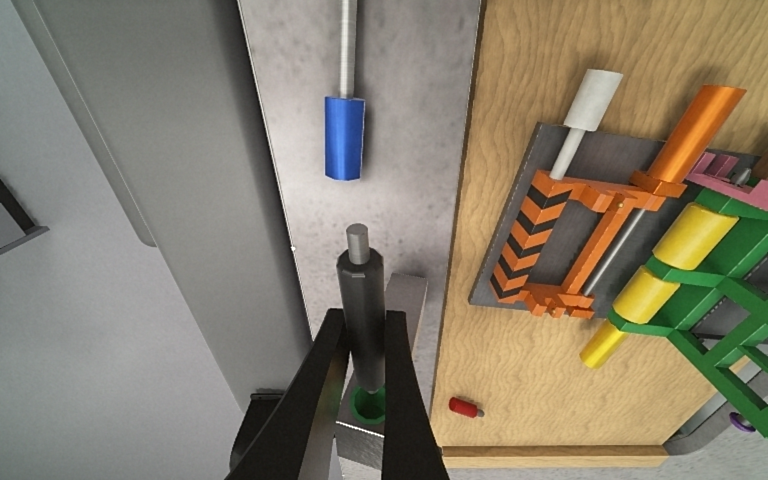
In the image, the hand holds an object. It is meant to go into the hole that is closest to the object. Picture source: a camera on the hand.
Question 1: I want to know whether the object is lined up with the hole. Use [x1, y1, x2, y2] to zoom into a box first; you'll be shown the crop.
[290, 250, 460, 420]
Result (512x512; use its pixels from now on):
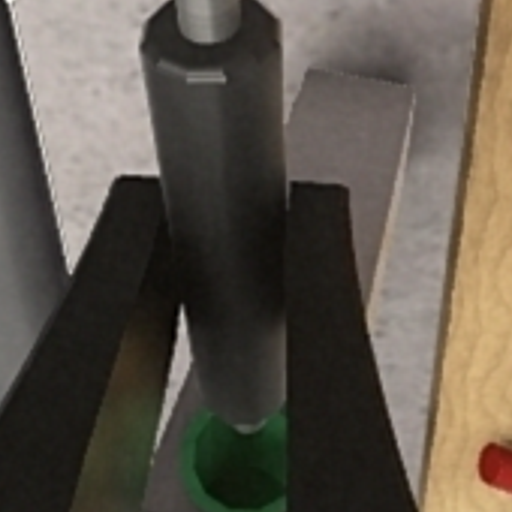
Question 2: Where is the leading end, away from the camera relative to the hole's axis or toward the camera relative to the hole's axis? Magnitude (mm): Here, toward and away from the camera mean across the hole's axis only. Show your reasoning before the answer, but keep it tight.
Leading end at (248, 413), hole at (246, 454)
Gap along the axis ≈ 8.0 mm
Pushed straight in, it lands at (248, 442)
Its miss has a component of 11.8 px away from the camera
Scale that way ≈ 6.24 px/mm
Offset = 11.8 / 6.24 = 1.9 mm
=> Away, 1.9 mm
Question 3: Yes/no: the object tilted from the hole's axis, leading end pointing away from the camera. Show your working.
If it were straight, the object would be seen about 31° from end-on
It's seen about 25° from end-on
Its back end leans 31 - 25 = 6° toward the camera, so its leading end points away from the camera
=> Yes
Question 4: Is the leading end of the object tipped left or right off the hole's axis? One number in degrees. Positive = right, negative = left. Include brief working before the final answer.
Leading end at (248, 413)
50 mm back along its center line: (229, 218)
If it were straight, that would be at (251, 184)
The difference has a component of 21.6 px left
At about 8.14 px/mm, that's 21.6 / 8.14 = 2.7 mm
Its back end leans asin(2.7 / 50) = 3° that way, so its leading end points right
=> 3
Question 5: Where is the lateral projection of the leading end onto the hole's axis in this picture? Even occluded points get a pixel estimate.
(247, 425)
